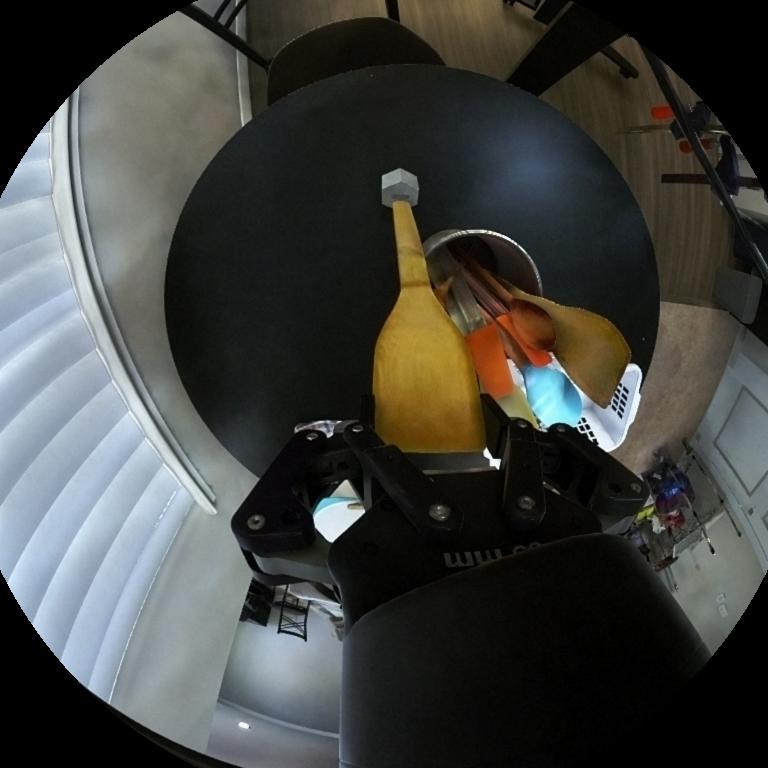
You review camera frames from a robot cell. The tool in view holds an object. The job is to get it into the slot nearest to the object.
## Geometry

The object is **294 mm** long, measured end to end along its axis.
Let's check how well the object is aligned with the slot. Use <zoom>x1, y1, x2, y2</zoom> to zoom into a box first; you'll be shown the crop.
<zoom>330, 160, 430, 260</zoom>
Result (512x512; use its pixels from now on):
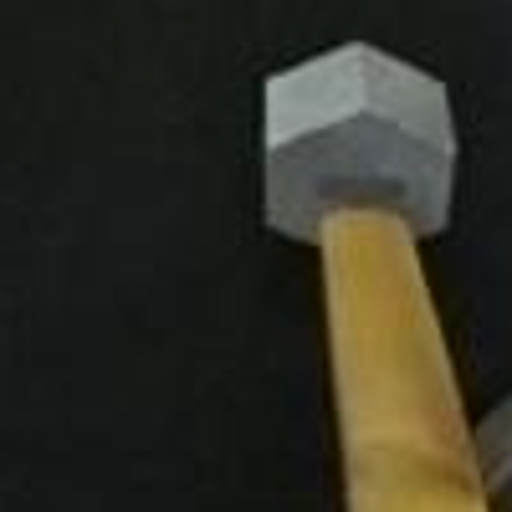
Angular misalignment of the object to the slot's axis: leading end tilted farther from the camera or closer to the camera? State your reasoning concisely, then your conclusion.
Leading end at (361, 219)
50 mm back along its center line: (376, 309)
If it were straight, that would be at (375, 361)
The difference has a component of 46.1 px closer to the camera
At about 3.35 px/mm, that's 46.1 / 3.35 = 13.8 mm
Its rear end leans asin(13.8 / 50) = 16° that way, so its leading end points farther from the camera
So: farther
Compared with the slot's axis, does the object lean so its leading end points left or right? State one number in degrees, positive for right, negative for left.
-2
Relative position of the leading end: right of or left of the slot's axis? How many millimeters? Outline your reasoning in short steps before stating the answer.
Leading end at (361, 219), slot at (359, 188)
Gap along the axis ≈ 12.7 mm
Pushed straight in, it lands at (358, 187)
Its miss has a component of 0.8 px left
Scale that way ≈ 4.25 px/mm
Offset = 0.8 / 4.25 = 0.2 mm
So: 0.2 mm left
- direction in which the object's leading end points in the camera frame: [-0.02, -0.85, 0.53]
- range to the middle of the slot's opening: 37.9 cm
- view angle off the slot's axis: 38°
